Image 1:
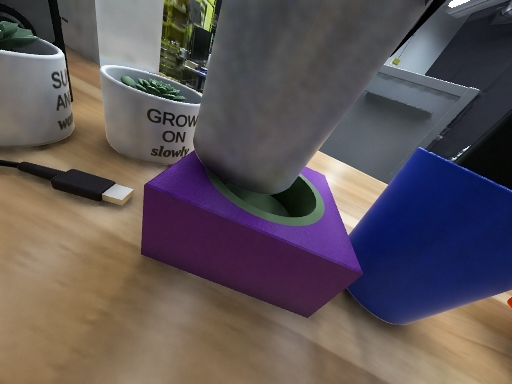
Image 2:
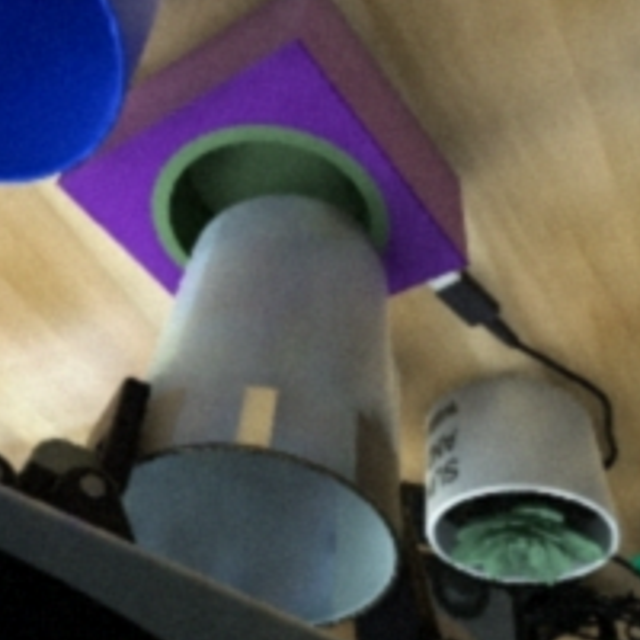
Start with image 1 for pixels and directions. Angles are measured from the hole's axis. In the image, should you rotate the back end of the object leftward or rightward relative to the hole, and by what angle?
Leftward, 3.9°
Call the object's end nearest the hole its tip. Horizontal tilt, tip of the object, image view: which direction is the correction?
Right
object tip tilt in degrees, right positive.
-3.9
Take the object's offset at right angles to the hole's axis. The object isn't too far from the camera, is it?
Yes, it is.
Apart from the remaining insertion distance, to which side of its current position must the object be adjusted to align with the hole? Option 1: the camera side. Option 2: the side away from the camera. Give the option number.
1
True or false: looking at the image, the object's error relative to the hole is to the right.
False
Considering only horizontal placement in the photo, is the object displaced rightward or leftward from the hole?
It's displaced leftward.
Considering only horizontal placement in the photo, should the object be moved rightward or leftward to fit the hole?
It should be moved rightward.
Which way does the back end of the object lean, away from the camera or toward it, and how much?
Toward the camera, 3.4 degrees.
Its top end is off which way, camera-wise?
Toward the camera.
